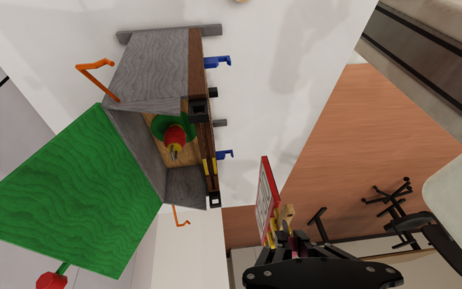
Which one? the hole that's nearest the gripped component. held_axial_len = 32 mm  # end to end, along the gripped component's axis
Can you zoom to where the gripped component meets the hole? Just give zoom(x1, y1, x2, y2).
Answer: zoom(230, 180, 330, 280)
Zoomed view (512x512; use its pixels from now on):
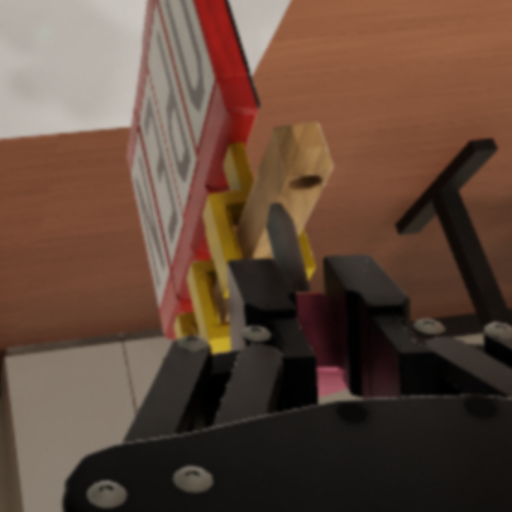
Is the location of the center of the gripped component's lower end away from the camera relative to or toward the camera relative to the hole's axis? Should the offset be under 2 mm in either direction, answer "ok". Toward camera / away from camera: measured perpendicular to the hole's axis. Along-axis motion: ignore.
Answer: ok
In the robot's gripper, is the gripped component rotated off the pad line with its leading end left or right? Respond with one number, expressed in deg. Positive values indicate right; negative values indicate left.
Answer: 0
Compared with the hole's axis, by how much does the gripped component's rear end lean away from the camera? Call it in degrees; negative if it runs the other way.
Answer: -8
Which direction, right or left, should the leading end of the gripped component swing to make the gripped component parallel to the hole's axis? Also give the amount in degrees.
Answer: Left, 4 degrees
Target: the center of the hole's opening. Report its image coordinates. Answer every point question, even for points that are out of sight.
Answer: (304, 182)
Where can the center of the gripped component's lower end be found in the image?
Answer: (275, 204)
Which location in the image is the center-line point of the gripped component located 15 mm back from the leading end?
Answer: (293, 283)
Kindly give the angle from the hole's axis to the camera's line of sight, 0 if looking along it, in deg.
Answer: 71 degrees
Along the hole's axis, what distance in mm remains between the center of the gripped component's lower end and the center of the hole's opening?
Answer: 2 mm
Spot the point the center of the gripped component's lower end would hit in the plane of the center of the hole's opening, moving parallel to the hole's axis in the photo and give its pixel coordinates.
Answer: (272, 192)
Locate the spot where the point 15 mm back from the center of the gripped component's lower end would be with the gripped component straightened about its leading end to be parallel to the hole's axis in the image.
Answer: (300, 285)
